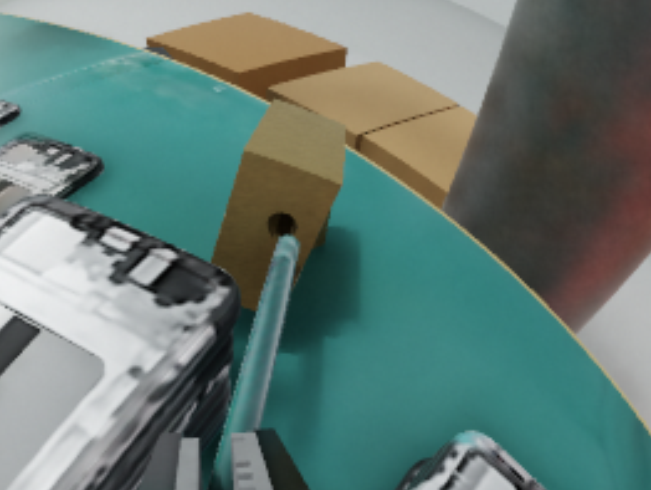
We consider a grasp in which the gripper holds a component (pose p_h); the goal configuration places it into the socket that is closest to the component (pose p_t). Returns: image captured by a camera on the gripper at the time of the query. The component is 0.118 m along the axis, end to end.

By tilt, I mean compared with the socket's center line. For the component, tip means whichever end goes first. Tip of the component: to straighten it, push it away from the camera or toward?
Away
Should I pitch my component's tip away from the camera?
Yes.
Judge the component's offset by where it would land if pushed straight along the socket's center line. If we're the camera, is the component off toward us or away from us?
away from us
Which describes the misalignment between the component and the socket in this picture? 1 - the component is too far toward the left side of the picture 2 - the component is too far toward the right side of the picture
2
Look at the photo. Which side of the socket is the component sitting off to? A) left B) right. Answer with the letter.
B
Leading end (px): (289, 243)
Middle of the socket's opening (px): (282, 227)
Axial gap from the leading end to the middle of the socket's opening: 0.4 cm
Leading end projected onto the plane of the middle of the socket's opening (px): (291, 235)
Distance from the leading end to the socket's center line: 0.3 cm
